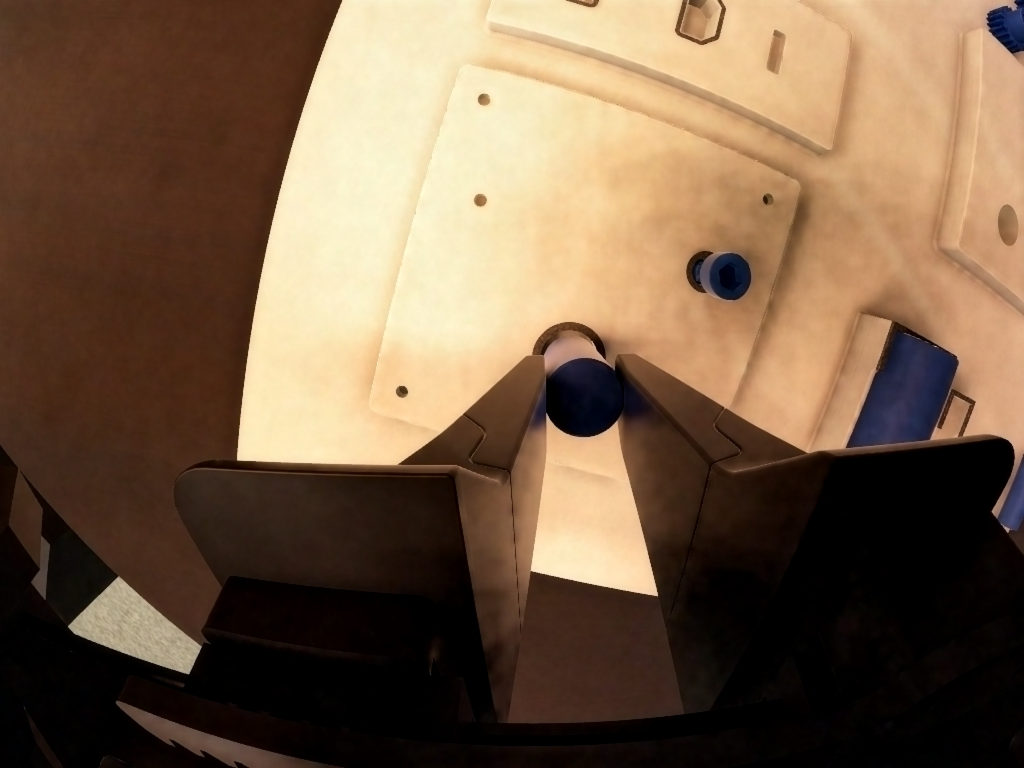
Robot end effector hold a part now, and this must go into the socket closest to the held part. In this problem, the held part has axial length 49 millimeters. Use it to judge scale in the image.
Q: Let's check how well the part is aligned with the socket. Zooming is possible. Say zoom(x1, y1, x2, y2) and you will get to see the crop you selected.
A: zoom(470, 300, 660, 490)
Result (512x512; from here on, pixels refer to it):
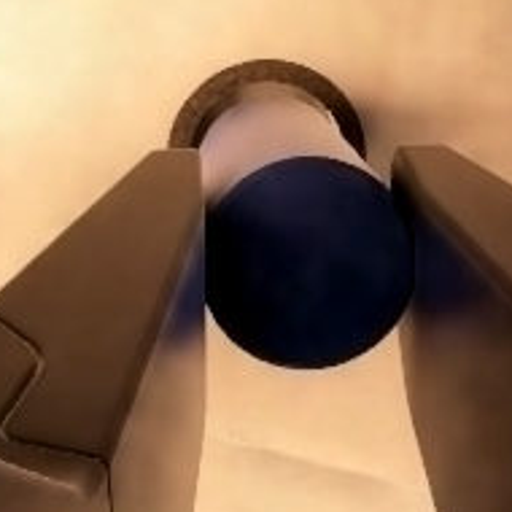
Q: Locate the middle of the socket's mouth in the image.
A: [267, 158]
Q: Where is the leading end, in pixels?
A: [271, 168]
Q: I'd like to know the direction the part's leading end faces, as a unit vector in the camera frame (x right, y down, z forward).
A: [0.05, -0.18, 0.98]
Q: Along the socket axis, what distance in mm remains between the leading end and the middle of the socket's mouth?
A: Can't tell exactly from nearly end-on: about 0 to 13 mm. A side view would help.
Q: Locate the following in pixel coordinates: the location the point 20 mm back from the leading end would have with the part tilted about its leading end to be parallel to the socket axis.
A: [293, 215]
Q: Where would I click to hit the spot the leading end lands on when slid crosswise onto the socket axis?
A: [269, 164]
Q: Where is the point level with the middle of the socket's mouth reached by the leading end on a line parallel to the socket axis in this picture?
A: [268, 162]
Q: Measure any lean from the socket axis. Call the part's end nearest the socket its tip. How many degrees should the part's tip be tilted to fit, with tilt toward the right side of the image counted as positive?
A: -3°
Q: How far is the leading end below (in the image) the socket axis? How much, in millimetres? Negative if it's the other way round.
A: 0
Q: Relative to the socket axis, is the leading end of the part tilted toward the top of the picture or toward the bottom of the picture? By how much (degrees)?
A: 4° down
